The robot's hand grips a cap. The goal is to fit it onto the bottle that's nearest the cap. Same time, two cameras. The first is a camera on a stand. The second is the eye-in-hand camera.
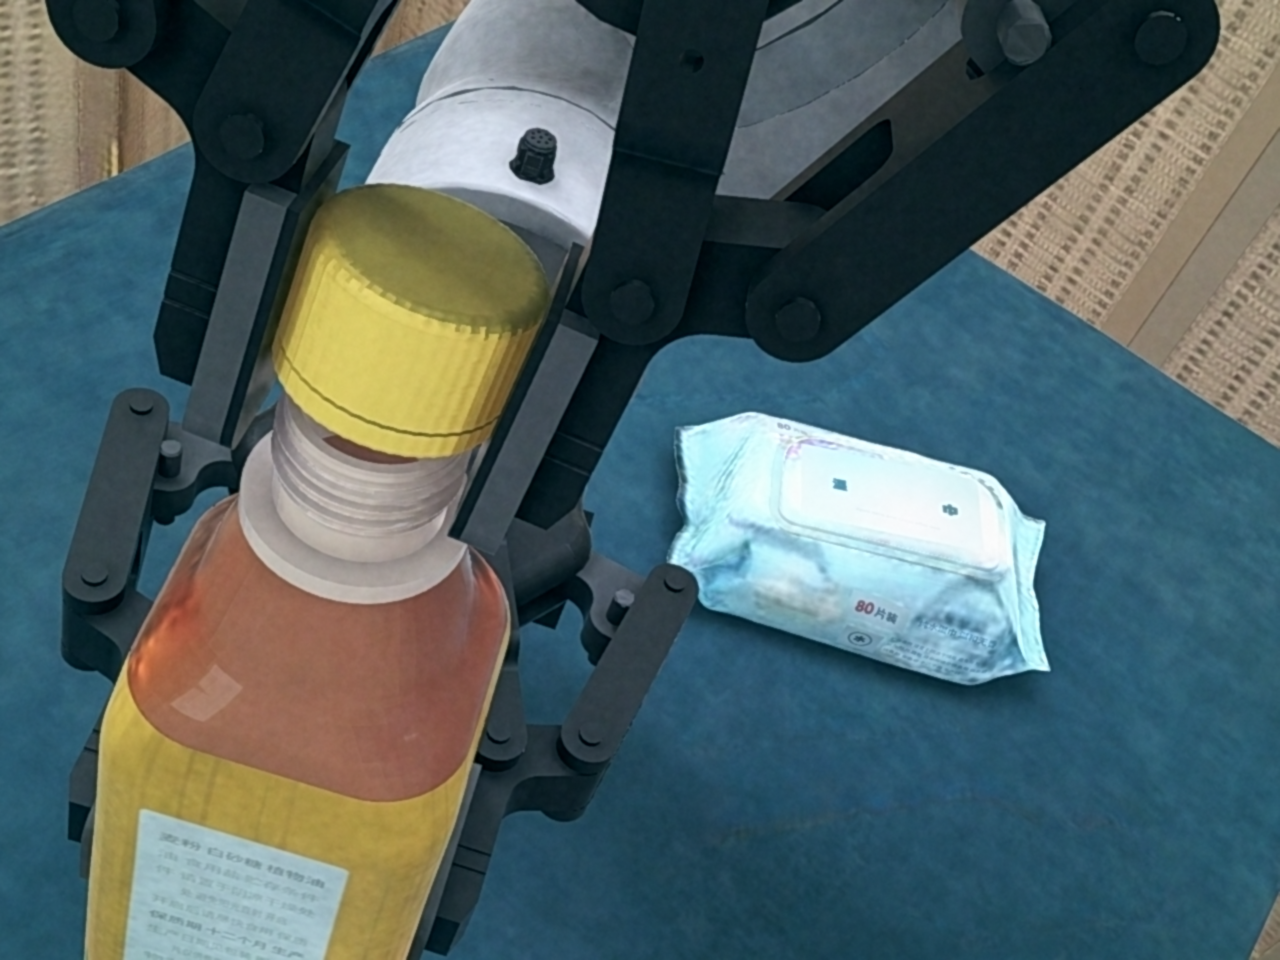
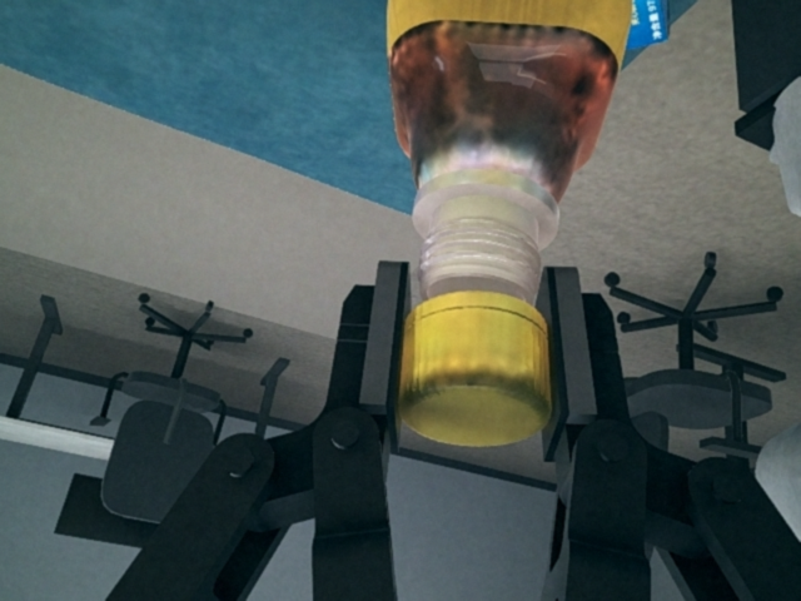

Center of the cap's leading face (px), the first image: (388, 380)
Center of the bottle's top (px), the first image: (381, 404)
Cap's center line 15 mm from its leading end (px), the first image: (422, 289)
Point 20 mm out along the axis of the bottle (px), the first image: (405, 294)
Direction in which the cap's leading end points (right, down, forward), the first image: [-0.38, 0.72, 0.58]
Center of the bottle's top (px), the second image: (475, 299)
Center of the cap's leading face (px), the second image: (474, 329)
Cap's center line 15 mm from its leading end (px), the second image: (474, 391)
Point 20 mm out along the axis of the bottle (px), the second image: (465, 386)
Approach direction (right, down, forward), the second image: [0.15, -0.90, 0.41]
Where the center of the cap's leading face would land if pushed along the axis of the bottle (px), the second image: (477, 302)
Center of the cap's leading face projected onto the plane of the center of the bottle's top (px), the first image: (380, 414)

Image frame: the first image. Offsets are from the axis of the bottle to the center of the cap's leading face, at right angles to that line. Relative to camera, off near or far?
Near

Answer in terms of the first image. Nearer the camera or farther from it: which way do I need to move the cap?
Farther from it.

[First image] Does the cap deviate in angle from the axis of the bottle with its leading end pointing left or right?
Left

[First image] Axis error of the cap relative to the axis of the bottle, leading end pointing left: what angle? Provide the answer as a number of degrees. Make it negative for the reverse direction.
6

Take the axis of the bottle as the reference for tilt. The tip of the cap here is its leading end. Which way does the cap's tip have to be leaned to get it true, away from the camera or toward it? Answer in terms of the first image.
Away

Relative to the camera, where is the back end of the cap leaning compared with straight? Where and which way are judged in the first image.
Away from the camera
